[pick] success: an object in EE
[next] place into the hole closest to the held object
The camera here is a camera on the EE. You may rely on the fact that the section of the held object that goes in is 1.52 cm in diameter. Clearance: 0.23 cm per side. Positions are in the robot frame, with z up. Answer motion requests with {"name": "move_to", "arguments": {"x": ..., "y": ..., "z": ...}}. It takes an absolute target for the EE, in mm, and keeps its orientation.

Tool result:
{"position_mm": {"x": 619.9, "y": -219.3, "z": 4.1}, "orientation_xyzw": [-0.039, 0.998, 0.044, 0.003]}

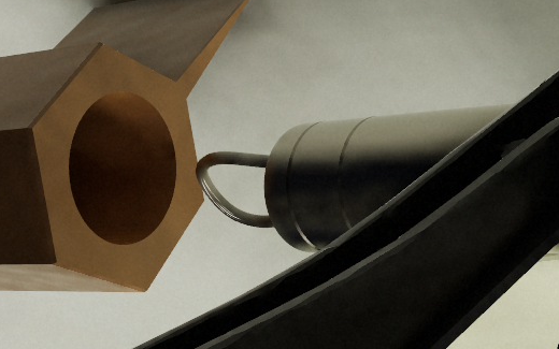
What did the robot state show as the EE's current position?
{"x": 619.9, "y": -219.3, "z": 4.1}
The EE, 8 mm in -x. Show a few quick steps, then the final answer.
Now at {"x": 619.9, "y": -219.3, "z": 4.1}
Move by {"x": -8.0, "y": 0.0, "z": 0.0}
x: 619.9 - 8.0 = 611.9
y: -219.3 + 0.0 = -219.3
z: 4.1 + 0.0 = 4.1
Answer: {"name": "move_to", "arguments": {"x": 611.9, "y": -219.3, "z": 4.1}}
